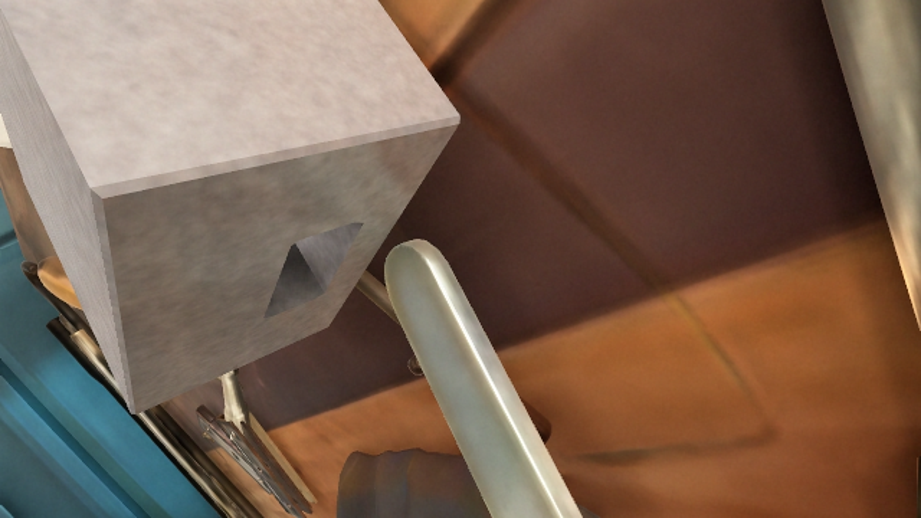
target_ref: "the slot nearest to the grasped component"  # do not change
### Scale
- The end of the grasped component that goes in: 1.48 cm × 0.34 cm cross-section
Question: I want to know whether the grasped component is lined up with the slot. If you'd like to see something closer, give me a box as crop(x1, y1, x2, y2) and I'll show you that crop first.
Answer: crop(240, 68, 690, 518)
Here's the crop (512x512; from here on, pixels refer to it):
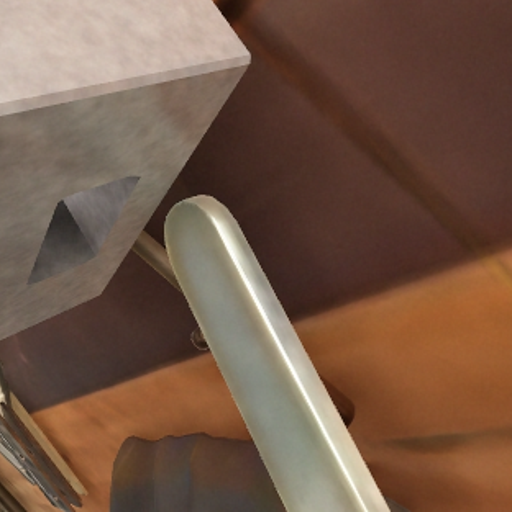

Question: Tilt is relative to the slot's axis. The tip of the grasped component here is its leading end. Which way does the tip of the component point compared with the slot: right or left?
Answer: Right

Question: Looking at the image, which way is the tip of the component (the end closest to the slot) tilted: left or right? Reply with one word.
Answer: right

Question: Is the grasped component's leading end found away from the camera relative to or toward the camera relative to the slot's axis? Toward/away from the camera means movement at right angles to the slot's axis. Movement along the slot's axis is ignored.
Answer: away

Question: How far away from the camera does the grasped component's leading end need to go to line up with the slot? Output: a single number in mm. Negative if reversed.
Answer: -7.2

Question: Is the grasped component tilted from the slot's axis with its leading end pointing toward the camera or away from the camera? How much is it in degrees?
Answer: toward, 2 degrees

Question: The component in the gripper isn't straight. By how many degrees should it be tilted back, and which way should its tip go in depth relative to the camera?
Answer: 2°, tip away from the camera
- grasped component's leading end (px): (181, 203)
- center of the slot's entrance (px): (79, 234)
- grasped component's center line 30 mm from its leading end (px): (294, 428)
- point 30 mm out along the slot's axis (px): (225, 482)
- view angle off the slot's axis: 71 degrees
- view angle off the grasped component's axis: 75 degrees

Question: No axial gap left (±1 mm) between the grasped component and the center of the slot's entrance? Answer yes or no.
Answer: yes
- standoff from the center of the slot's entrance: 0.7 mm
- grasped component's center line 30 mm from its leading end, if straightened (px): (316, 415)
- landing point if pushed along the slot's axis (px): (178, 198)
